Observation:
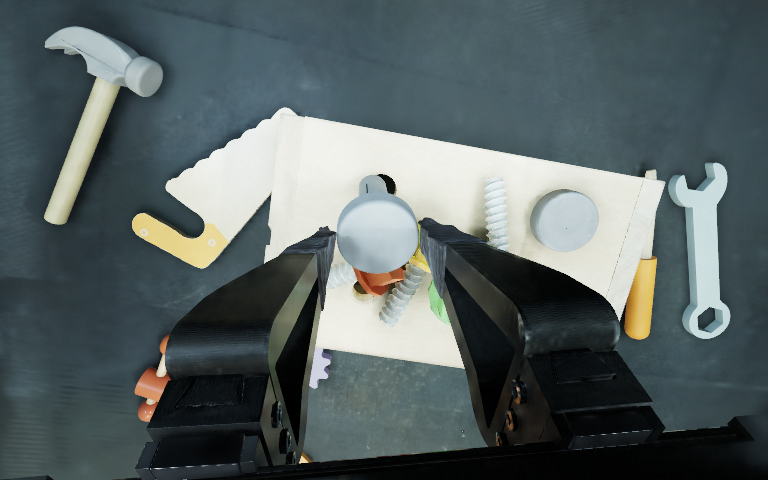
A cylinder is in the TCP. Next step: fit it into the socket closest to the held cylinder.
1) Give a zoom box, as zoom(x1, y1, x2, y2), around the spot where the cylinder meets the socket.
zoom(340, 160, 440, 260)
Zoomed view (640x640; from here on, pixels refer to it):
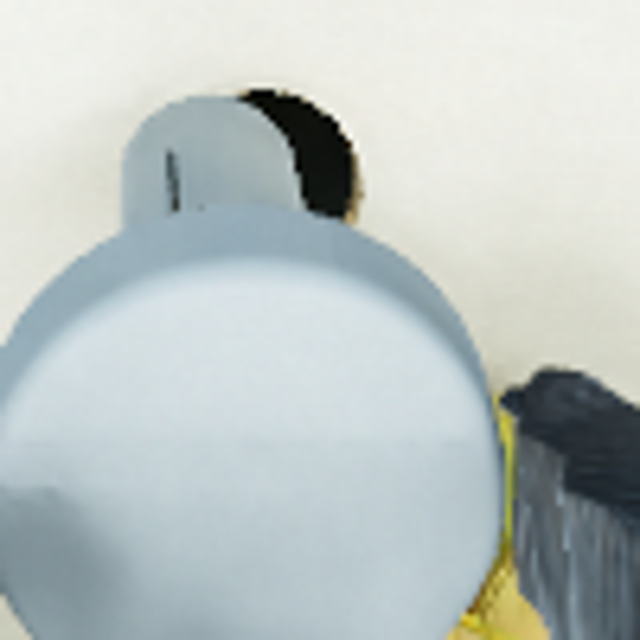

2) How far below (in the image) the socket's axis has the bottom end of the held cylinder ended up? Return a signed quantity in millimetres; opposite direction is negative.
-1

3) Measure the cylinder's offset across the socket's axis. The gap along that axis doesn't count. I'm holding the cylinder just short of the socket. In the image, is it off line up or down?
up

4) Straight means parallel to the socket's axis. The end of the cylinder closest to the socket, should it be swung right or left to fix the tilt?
It should be swung right.

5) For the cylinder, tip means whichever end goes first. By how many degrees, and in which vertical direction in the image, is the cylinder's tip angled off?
17° up

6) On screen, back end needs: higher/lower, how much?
Higher, 17°

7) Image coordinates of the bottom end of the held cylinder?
[206, 176]

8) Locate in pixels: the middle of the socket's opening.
[264, 189]

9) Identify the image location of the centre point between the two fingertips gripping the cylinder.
[240, 454]

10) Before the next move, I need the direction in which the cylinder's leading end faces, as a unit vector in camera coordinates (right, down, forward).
[-0.07, -0.50, 0.87]

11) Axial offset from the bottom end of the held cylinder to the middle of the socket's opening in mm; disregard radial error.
Can't tell exactly when looking along the axis: probably 0 to 18 mm. A side view would settle it.

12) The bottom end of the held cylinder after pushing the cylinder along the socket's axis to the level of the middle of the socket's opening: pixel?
[206, 172]

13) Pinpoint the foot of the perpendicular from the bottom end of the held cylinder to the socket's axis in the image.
[265, 193]
